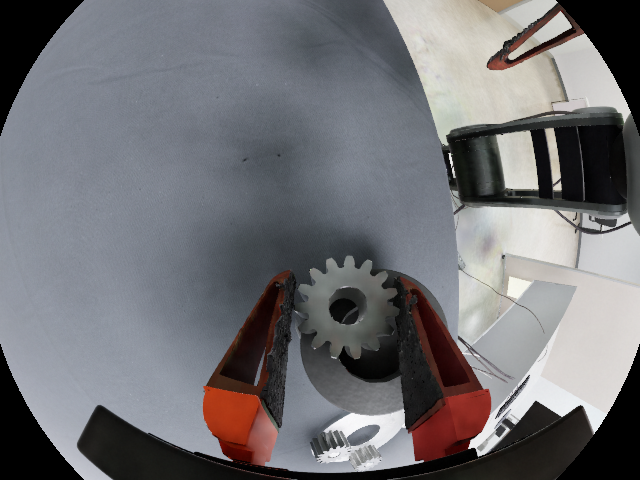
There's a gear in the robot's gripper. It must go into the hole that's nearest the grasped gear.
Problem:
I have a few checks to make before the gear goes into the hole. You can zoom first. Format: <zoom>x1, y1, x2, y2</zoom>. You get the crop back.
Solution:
<zoom>200, 210, 460, 470</zoom>
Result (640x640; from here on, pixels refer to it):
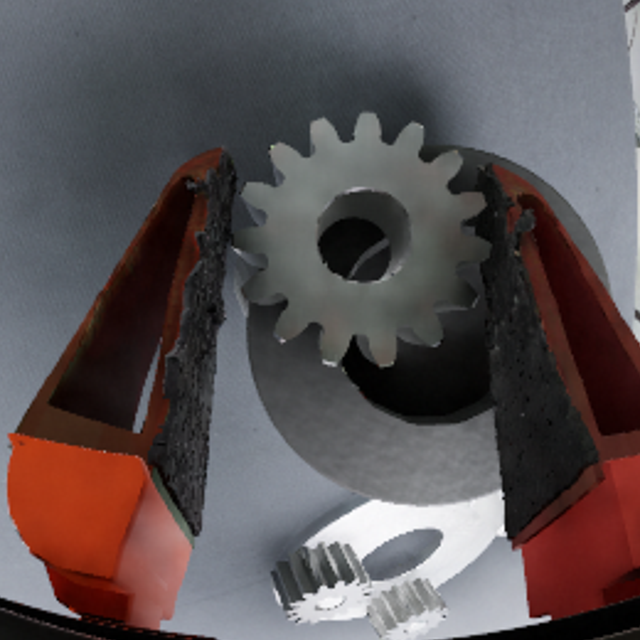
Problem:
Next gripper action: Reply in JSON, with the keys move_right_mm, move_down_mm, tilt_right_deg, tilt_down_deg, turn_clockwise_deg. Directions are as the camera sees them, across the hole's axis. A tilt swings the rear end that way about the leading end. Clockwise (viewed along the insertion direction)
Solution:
{"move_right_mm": 17.3, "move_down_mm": 14.7, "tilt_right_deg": -3, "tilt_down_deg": -3, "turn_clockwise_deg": 0}
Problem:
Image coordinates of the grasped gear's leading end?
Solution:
[353, 254]
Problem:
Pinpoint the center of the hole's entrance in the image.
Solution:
[439, 322]
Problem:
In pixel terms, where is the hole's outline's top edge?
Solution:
[433, 221]
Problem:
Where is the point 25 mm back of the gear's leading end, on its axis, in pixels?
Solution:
[364, 235]
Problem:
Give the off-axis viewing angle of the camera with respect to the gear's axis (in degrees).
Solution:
8°
